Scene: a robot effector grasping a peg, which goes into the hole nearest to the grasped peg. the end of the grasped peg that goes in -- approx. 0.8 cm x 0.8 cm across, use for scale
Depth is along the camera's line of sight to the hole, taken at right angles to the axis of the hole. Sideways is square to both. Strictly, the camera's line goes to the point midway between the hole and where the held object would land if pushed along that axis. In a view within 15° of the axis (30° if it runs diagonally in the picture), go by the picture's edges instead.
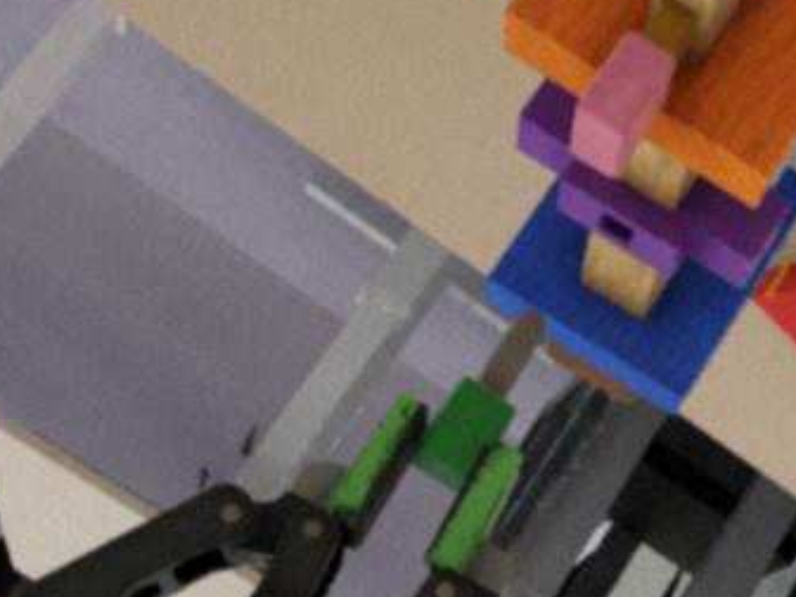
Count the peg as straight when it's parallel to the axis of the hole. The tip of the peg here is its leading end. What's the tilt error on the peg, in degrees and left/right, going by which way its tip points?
3° left

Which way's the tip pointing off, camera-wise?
Away from the camera.

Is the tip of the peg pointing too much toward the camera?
No

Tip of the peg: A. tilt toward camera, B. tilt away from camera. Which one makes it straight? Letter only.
A

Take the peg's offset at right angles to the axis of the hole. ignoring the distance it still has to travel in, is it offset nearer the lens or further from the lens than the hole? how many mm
further from the lens, 3.9 mm

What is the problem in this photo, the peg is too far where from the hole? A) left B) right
A

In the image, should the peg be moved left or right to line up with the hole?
Right
